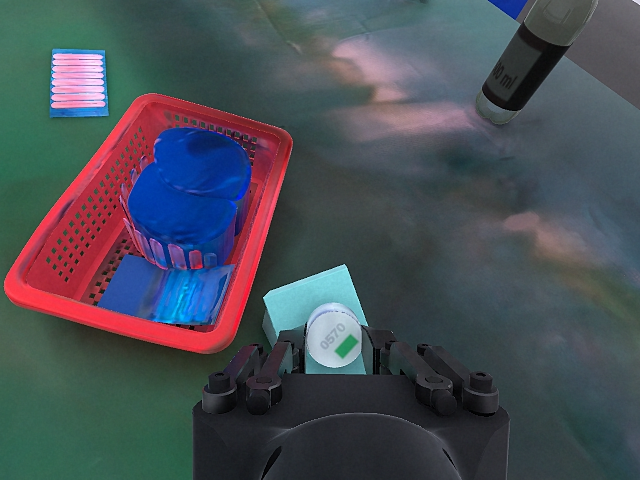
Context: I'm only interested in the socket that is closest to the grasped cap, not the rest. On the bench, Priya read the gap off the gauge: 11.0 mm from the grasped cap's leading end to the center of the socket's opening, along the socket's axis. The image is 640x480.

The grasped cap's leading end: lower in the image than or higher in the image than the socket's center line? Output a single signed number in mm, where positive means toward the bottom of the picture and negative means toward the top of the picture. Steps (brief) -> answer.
Leading end at (332, 329), socket at (328, 338)
Gap along the axis ≈ 11.0 mm
Pushed straight in, it lands at (332, 324)
Its miss has a component of 13.5 px toward the top of the picture
Scale that way ≈ 1.59 px/mm
Offset = 13.5 / 1.59 = 8.5 mm
=> -8.5
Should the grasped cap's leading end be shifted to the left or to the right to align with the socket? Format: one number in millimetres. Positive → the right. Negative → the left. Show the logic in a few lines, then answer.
Leading end at (332, 329), socket at (328, 338)
Gap along the axis ≈ 11.0 mm
Pushed straight in, it lands at (332, 324)
Its miss has a component of 4.0 px to the right
Scale that way ≈ 1.59 px/mm
Offset = 4.0 / 1.59 = 2.5 mm
=> -2.5
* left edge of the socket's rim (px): (300, 338)
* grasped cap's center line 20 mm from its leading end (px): (334, 338)
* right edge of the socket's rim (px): (356, 338)
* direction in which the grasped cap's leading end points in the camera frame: [0.00, -0.02, 1.00]
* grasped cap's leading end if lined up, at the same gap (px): (328, 343)
